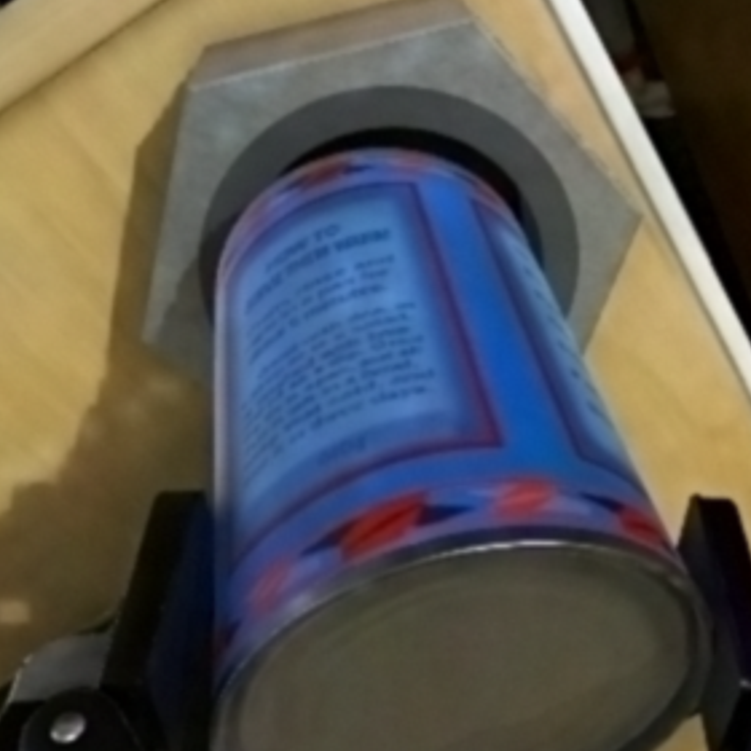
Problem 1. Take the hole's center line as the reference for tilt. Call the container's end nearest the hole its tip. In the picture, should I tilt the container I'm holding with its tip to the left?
No

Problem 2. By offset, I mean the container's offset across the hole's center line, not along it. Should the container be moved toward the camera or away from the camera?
away from the camera

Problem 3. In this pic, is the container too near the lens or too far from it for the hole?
Too near

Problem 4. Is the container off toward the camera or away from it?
toward

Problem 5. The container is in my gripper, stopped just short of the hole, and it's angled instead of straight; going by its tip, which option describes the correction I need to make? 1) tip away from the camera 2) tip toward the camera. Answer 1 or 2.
1

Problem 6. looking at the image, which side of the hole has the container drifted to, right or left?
left
